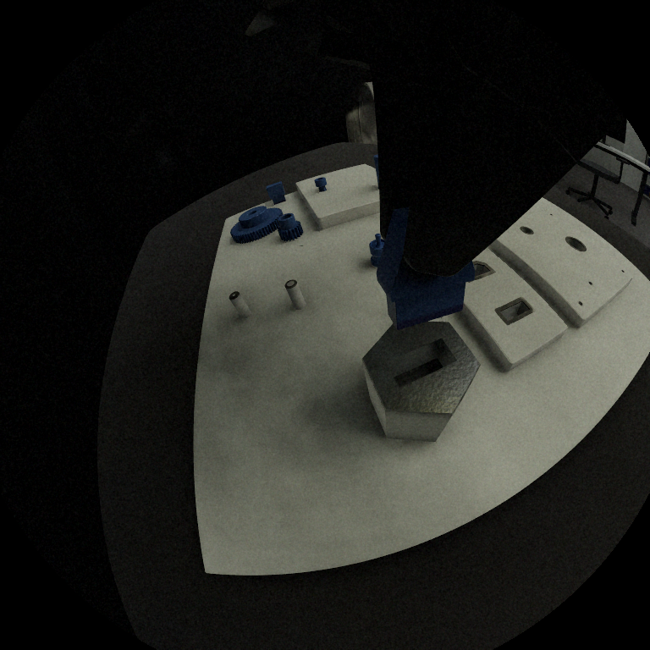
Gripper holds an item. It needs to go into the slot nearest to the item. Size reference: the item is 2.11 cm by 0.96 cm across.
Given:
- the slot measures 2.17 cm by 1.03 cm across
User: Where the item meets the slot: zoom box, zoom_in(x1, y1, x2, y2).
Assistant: zoom_in(340, 270, 510, 440)
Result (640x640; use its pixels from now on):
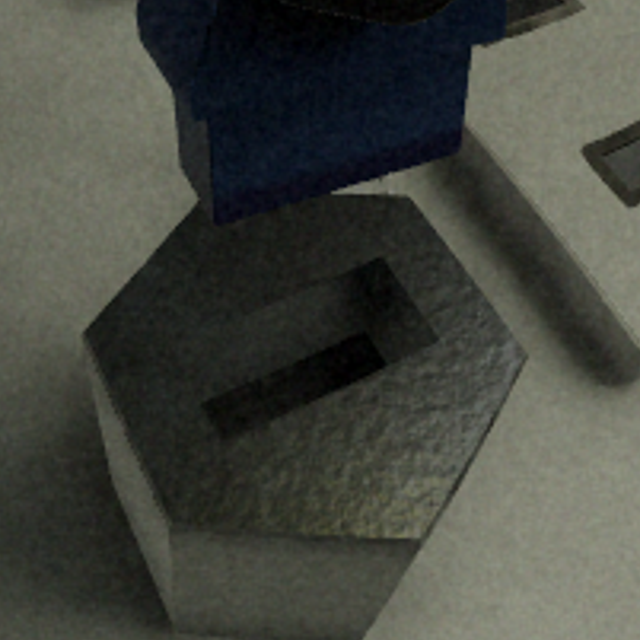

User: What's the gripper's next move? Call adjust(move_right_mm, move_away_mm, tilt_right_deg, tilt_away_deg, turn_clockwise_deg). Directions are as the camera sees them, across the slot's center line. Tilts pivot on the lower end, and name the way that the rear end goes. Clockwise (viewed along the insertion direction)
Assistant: adjust(0.5, 0.2, 3, -8, -5)
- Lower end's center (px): (322, 158)
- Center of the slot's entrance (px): (307, 344)
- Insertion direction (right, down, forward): [0.23, 0.64, 0.73]
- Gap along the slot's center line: 23.8 mm
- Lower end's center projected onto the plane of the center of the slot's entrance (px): (301, 346)
